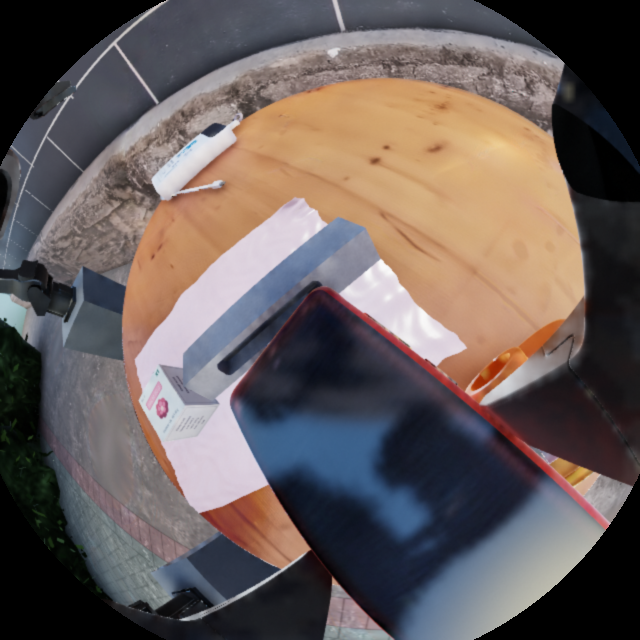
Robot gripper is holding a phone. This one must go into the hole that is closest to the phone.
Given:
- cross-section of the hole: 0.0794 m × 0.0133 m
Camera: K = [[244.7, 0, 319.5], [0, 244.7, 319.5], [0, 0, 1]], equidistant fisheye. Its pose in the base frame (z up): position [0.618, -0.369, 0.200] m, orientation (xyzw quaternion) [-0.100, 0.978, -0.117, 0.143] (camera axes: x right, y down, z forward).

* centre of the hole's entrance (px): (269, 330)
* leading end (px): (274, 346)
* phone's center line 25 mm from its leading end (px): (299, 379)
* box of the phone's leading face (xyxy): [232, 287, 322, 396]
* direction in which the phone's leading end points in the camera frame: [-0.54, -0.51, 0.67]
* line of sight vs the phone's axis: 45.5 deg
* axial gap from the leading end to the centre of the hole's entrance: 20.1 mm
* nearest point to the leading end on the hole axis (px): (279, 352)
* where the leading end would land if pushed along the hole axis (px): (264, 324)
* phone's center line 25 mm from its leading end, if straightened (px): (290, 382)
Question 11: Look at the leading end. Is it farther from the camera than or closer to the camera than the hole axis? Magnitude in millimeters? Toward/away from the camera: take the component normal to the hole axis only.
5.6 mm closer
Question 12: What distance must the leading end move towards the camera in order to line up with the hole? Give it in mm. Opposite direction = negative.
-5.6
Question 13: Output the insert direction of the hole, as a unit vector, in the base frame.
[0.70, -0.56, -0.45]
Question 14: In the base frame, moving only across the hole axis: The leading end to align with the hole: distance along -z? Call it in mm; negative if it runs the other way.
4.9
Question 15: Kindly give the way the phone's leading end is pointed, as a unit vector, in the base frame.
[0.80, -0.49, -0.35]
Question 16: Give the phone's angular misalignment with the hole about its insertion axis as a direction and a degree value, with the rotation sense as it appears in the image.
anticlockwise 9.0 deg
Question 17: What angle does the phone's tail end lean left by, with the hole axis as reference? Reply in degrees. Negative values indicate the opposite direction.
-8.2
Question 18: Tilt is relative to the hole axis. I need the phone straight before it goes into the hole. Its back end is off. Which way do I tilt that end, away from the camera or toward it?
Toward the camera.
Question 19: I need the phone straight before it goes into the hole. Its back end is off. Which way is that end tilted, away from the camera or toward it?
Away from the camera.
